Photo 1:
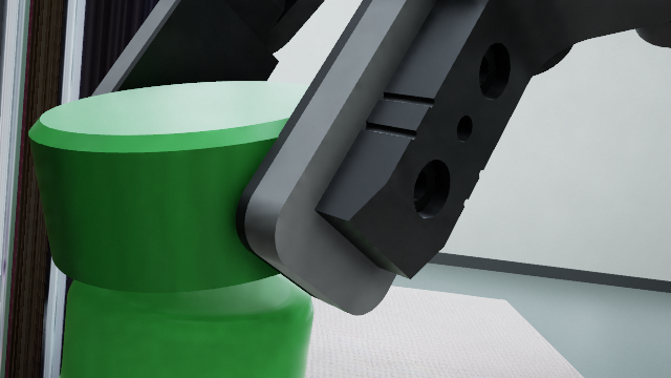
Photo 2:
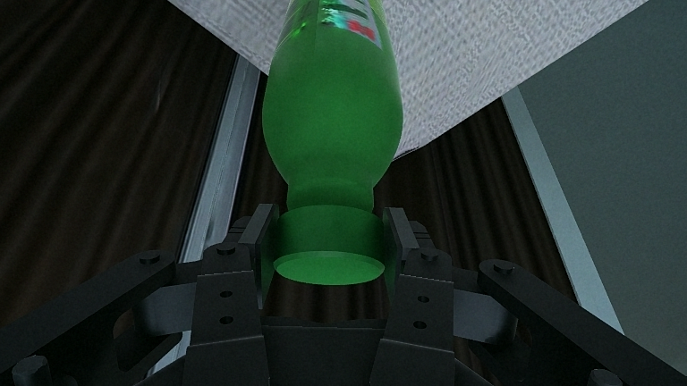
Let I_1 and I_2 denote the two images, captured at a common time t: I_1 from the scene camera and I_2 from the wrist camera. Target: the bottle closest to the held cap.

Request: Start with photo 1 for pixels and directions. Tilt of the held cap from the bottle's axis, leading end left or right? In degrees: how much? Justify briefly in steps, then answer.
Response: Leading end at (205, 226)
10 mm back along its center line: (198, 157)
If it were straight, that would be at (213, 156)
The difference has a component of 15.3 px left
At about 7.48 px/mm, that's 15.3 / 7.48 = 2.0 mm
Its back end leans asin(2.0 / 10) = 12° that way, so its leading end points right
Answer: 12 degrees right
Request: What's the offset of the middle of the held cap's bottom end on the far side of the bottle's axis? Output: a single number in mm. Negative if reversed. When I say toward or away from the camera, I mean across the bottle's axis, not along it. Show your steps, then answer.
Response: Photo 1: leading end at (205, 226), bottle at (197, 280)
Photo 2: leading end at (330, 226), bottle at (330, 210)
Let g be the gap along the axis, d the offset away from photo 1's camera, and s the offset to the right in photo 1
s ≈ 0.2 mm
In photo 1 it looks 7.5 mm out along the axis: 0.95 g + 0.3 d = 7.5
In photo 2 it looks 0.4 mm across the axis (right is positive): -0.82 d + 0.57 s = 0.4
Solving: g = 8.0 mm, d = -0.3 mm
Answer: -0.3
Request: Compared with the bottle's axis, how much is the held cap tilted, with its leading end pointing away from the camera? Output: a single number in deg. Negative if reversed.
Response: 8
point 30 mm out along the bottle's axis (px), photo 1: (222, 67)
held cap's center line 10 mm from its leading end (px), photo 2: (329, 252)
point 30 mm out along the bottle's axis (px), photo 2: (328, 279)
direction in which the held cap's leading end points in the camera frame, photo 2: [0.02, -0.90, 0.44]
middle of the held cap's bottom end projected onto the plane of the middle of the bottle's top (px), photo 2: (331, 210)
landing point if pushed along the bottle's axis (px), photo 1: (199, 281)
